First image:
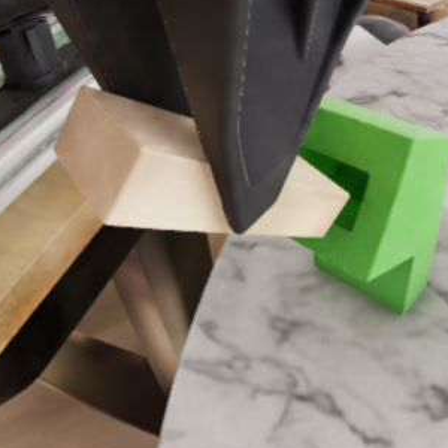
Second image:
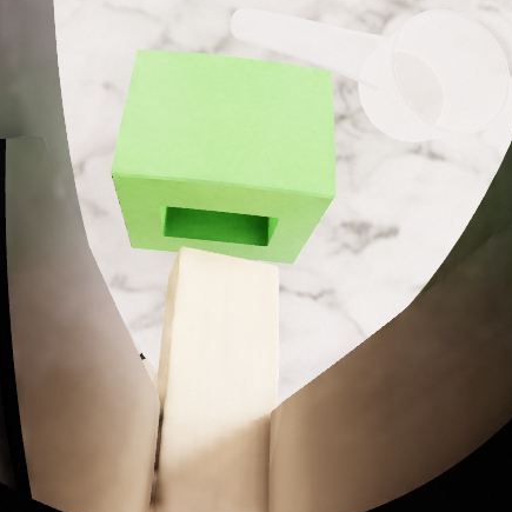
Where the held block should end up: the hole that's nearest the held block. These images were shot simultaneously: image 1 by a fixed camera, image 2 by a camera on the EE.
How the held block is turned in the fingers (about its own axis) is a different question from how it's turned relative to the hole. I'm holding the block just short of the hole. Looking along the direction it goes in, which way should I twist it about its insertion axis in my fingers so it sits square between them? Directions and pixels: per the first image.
Counterclockwise
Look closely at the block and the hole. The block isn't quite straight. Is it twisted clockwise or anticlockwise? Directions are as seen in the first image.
clockwise
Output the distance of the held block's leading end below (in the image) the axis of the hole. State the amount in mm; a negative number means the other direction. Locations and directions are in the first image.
1
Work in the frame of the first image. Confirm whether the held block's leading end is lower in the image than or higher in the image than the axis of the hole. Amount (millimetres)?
lower, 1 mm
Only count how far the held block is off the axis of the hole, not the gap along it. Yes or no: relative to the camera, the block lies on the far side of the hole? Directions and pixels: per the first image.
No
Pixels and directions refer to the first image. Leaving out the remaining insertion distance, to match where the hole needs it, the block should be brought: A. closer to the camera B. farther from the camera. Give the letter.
B
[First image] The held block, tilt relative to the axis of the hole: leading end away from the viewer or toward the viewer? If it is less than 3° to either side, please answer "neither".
away
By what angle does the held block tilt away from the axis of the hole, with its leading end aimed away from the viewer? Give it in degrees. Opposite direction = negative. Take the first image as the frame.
7
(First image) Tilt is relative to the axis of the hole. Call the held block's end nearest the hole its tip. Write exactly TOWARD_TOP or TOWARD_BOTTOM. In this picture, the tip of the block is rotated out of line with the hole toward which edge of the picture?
TOWARD_BOTTOM
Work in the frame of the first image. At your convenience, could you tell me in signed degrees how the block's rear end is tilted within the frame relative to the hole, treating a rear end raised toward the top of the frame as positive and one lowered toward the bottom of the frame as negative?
+10°
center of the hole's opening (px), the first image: [322, 186]
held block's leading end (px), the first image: [306, 192]
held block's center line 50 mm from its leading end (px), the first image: [188, 169]
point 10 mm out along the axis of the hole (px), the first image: [304, 189]
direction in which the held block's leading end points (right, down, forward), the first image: [0.67, 0.16, 0.72]
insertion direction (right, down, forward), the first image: [0.74, -0.04, 0.67]
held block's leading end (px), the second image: [222, 270]
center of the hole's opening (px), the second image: [217, 227]
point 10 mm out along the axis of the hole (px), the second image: [214, 263]
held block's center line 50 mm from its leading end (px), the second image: [210, 470]
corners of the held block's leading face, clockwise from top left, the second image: [180, 244], [279, 265], [258, 292], [168, 274]
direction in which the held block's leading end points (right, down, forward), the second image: [0.06, -0.89, 0.45]
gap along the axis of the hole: 12 mm
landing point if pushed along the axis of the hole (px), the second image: [225, 228]
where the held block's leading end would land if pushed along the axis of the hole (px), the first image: [328, 188]
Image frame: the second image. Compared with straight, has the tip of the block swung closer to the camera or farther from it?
farther
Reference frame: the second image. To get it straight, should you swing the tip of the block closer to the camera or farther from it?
closer
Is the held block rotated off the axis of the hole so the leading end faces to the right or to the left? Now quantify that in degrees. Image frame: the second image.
left, 1°
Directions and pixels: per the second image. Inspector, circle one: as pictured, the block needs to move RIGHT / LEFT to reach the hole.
Left
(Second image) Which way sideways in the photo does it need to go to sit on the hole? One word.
left
